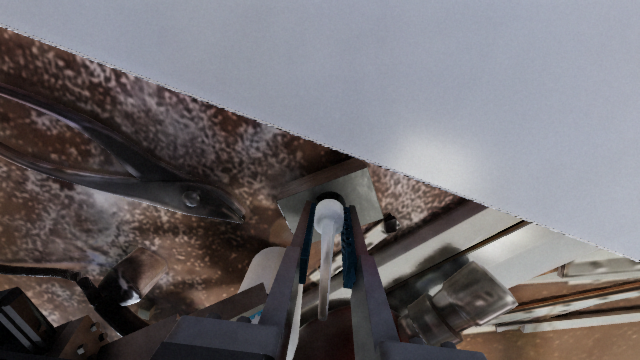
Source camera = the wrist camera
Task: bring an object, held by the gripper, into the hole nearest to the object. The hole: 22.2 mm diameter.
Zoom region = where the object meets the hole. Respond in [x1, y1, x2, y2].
[260, 190, 390, 320]
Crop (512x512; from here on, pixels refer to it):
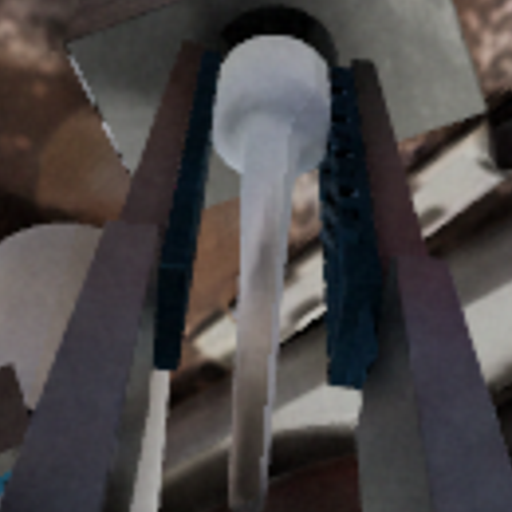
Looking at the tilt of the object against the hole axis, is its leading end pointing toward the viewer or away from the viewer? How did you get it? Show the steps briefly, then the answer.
Leading end at (274, 85)
50 mm back along its center line: (258, 319)
If it were straight, that would be at (309, 302)
The difference has a component of 11.0 px away from the viewer
At about 7.34 px/mm, that's 11.0 / 7.34 = 1.5 mm
Its tail end leans asin(1.5 / 50) = 2° that way, so its leading end points toward the viewer
Answer: toward
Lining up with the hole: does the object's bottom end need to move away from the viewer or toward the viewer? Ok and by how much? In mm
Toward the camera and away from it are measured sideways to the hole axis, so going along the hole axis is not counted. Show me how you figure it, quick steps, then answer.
Leading end at (274, 85), hole at (274, 64)
Gap along the axis ≈ 6.8 mm
Pushed straight in, it lands at (271, 67)
Its miss has a component of 2.3 px away from the viewer
Scale that way ≈ 5.15 px/mm
Offset = 2.3 / 5.15 = 0.4 mm
Answer: toward, 0.4 mm
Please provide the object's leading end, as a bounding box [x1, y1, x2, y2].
[217, 34, 332, 134]
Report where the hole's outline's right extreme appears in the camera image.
(337, 54)
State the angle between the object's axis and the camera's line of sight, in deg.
31 degrees
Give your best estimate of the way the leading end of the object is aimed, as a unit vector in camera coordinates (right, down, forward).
[0.08, -0.37, 0.93]
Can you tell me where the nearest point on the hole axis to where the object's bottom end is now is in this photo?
(277, 82)
